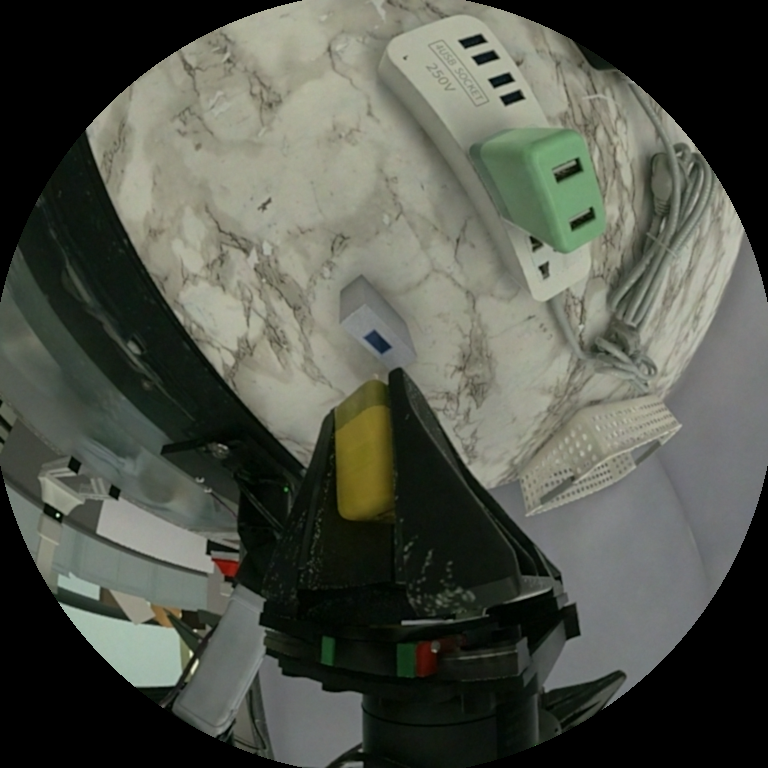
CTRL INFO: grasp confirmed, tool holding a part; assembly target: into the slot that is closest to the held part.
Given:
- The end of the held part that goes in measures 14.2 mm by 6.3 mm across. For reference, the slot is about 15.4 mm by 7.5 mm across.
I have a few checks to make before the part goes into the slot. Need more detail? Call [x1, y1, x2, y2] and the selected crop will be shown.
[270, 310, 440, 480]
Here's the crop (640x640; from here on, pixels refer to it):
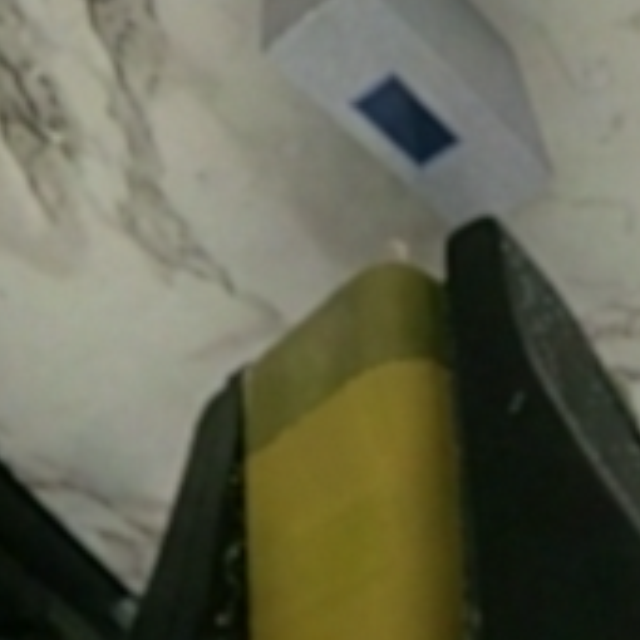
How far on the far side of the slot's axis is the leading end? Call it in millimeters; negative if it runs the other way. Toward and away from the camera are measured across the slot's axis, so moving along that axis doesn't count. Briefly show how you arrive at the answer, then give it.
Leading end at (426, 268), slot at (407, 122)
Gap along the axis ≈ 26.7 mm
Pushed straight in, it lands at (404, 133)
Its miss has a component of 10.1 px to the far side
Scale that way ≈ 5.53 px/mm
Offset = 10.1 / 5.53 = 1.8 mm
Answer: 1.8
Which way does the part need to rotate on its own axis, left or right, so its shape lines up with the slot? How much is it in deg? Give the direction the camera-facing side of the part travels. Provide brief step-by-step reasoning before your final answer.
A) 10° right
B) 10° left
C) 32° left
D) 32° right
Across its leading end, its midline runs from (411, 280) to (441, 256)
Matched to the slot, that would run from (409, 279) to (443, 258)
So it's rolled about 10° left
Answer: A
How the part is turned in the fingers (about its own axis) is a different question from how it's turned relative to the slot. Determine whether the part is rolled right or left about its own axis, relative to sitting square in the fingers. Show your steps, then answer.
Across its leading end, its midline runs from (411, 280) to (441, 256)
Square in the fingers, that would run from (409, 279) to (443, 258)
So it's rolled about 9° left
Answer: left
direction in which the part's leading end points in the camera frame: [-0.12, -0.74, 0.66]
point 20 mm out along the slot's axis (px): (423, 219)
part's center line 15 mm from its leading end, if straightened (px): (441, 364)
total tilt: 1°
